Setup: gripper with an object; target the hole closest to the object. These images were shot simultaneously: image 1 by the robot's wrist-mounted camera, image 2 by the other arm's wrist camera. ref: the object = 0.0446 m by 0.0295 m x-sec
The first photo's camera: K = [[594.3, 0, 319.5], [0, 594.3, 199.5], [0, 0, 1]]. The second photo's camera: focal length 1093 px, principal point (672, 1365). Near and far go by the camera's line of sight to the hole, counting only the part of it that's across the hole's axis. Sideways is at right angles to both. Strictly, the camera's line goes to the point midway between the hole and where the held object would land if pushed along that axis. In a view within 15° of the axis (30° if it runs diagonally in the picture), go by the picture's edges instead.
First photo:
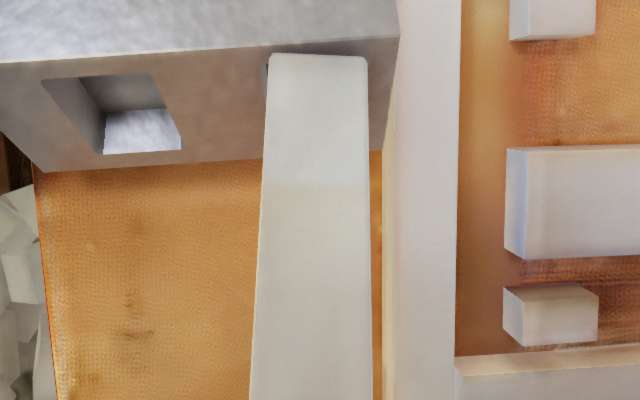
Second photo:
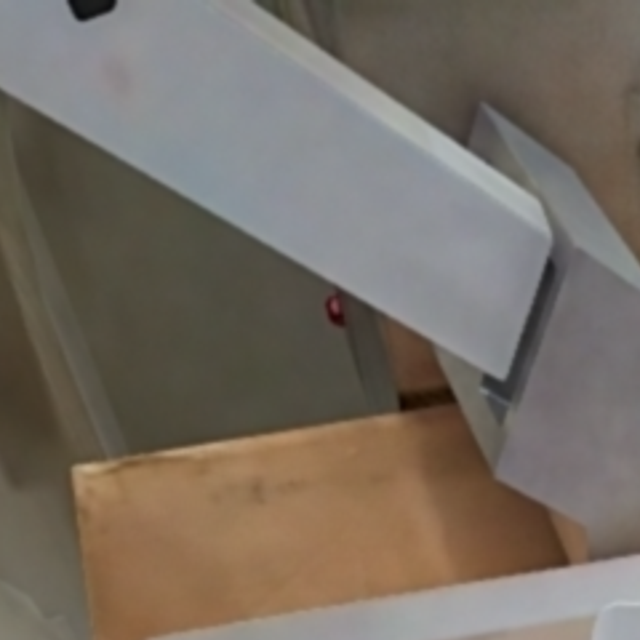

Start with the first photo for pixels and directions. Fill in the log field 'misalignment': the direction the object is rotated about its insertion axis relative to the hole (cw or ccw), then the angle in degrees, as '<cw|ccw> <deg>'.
cw 5
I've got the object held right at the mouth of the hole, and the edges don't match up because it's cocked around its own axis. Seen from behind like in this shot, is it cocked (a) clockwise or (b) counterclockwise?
a
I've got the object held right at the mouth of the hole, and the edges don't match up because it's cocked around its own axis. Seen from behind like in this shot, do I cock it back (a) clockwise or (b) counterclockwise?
b
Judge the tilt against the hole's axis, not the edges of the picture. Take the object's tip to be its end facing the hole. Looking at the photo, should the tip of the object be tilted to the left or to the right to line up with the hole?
To the left.
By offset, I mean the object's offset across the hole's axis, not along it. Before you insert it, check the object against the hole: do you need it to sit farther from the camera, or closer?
Farther
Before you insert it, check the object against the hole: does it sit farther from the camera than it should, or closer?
Closer
